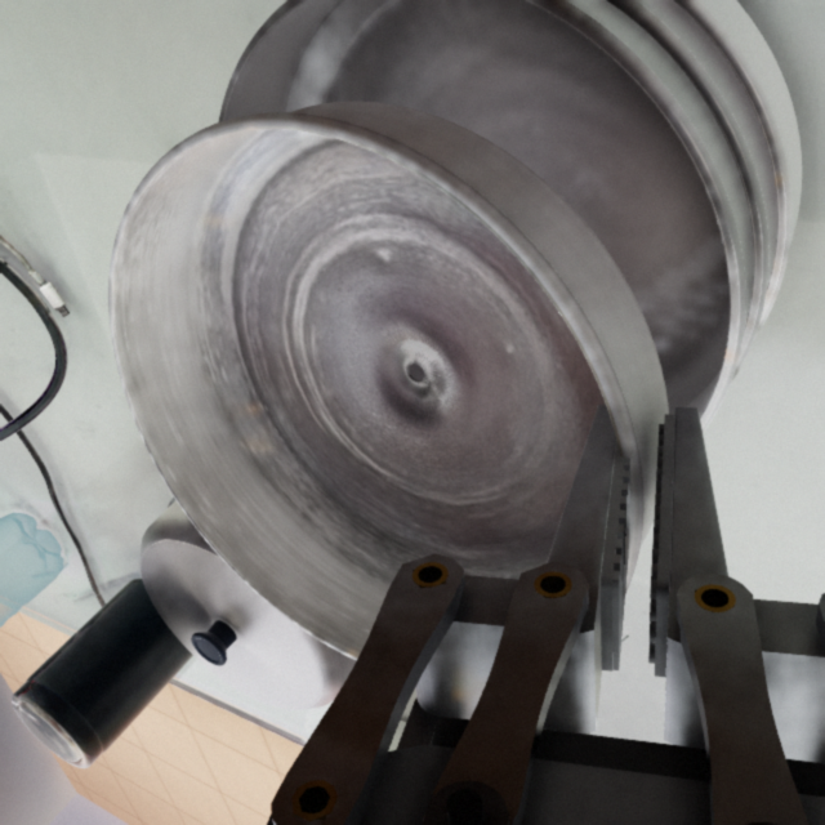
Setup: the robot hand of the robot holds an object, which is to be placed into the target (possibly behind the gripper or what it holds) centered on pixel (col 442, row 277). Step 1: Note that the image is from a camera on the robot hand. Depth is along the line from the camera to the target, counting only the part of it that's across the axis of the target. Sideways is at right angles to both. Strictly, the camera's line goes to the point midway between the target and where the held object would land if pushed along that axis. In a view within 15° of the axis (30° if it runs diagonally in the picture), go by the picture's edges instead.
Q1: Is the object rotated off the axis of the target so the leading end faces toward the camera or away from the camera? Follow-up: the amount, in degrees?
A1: away, 4 deg
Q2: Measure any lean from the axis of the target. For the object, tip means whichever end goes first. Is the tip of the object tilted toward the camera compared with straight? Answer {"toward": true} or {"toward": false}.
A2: {"toward": false}
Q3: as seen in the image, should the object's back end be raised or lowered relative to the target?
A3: it should be lowered.
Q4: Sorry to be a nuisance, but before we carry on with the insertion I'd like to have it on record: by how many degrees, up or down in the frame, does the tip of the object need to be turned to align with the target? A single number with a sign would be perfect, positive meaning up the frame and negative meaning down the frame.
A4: +5°
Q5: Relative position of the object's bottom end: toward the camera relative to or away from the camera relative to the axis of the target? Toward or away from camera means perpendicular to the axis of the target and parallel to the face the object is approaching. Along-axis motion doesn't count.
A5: away
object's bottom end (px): (419, 369)
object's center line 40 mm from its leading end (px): (333, 439)
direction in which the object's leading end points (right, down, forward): [0.54, -0.46, 0.70]
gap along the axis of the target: 10 mm
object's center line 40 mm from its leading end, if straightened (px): (337, 454)
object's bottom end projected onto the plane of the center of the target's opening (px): (438, 350)
